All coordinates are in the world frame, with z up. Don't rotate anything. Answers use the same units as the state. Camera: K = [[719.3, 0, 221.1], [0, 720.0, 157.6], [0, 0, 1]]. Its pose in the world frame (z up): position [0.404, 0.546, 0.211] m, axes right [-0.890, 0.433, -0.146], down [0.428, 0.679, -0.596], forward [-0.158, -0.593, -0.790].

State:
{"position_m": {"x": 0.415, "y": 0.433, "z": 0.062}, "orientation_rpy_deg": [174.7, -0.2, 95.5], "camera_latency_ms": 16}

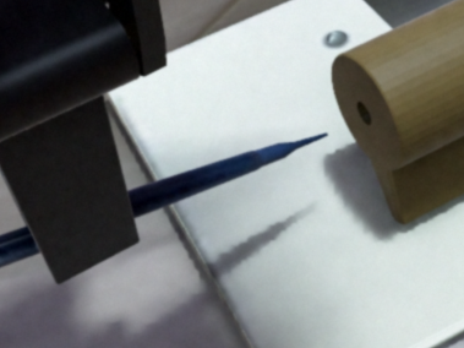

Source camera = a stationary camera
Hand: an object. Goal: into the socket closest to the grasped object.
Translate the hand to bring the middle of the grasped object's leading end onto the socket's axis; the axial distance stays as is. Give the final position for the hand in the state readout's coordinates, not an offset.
{"x": 0.415, "y": 0.436, "z": 0.068}
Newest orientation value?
[174.7, -0.2, 95.5]
